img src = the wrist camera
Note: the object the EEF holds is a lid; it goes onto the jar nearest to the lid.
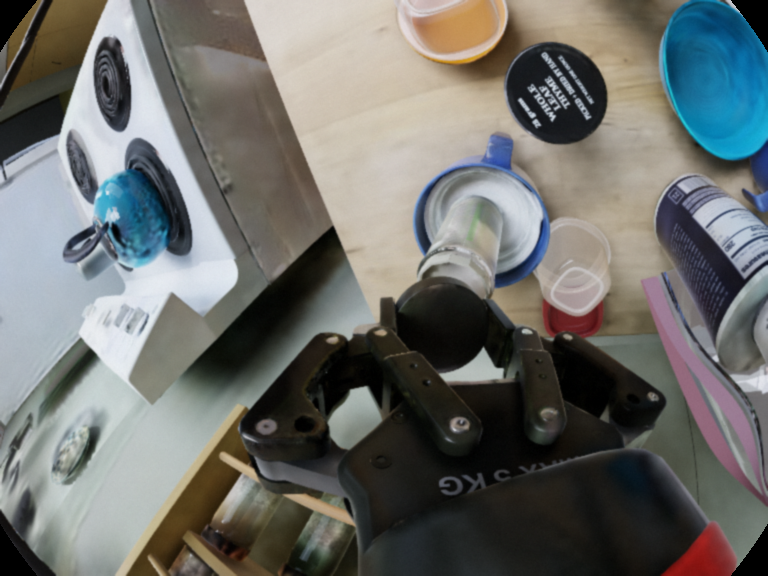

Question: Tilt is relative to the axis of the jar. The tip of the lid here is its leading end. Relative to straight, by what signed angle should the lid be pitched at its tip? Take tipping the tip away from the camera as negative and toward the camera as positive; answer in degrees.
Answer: +25.8°
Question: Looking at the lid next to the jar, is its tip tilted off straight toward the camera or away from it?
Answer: Its tip is tilted off away from the camera.
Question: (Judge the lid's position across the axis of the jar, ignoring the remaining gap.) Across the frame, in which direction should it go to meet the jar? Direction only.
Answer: right
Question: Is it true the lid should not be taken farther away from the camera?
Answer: Yes
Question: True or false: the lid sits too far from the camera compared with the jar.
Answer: True
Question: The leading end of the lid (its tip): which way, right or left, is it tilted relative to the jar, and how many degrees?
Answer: Left, 18.9°
